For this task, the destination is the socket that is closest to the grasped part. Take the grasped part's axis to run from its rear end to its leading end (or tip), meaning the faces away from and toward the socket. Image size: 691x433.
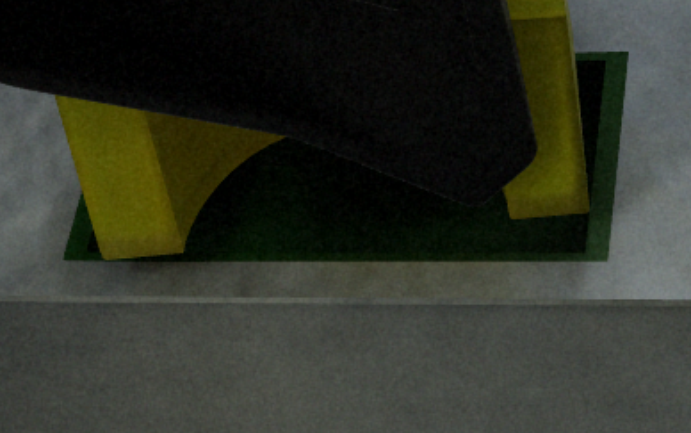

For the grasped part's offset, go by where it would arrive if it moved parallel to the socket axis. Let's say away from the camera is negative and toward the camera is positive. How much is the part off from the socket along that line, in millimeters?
+2.0 mm
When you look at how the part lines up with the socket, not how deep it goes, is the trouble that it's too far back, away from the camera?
No
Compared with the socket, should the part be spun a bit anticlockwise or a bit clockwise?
clockwise
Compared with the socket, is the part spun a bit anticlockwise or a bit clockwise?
anticlockwise
